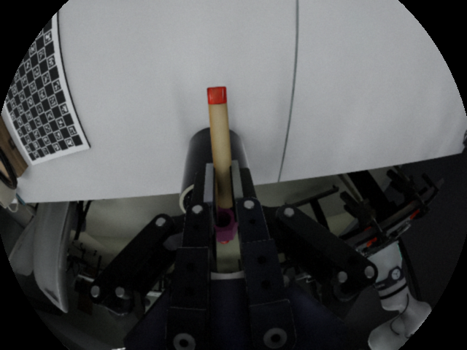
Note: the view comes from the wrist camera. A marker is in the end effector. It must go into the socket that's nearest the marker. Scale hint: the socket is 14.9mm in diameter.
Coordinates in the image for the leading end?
(226, 202)
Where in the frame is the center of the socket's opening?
(221, 219)
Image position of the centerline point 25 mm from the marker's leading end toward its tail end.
(223, 175)
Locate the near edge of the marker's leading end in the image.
(227, 208)
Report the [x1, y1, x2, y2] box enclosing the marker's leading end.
[217, 197, 234, 208]
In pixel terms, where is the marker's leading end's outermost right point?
(234, 201)
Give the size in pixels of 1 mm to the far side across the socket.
1.1
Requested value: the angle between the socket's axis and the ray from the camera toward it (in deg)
30
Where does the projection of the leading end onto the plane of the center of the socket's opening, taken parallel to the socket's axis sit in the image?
(227, 210)
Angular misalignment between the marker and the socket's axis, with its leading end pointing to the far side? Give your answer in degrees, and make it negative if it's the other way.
-13
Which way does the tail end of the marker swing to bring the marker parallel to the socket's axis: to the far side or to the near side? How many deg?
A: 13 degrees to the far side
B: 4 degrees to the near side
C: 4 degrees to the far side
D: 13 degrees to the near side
D
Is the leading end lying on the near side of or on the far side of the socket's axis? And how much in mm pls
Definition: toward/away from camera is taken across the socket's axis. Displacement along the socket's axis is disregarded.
7 mm to the far side
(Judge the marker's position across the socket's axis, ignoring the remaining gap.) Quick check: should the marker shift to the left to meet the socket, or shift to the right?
It should shift to the left.
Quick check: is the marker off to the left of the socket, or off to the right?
It's off to the right.
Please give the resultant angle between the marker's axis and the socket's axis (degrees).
13
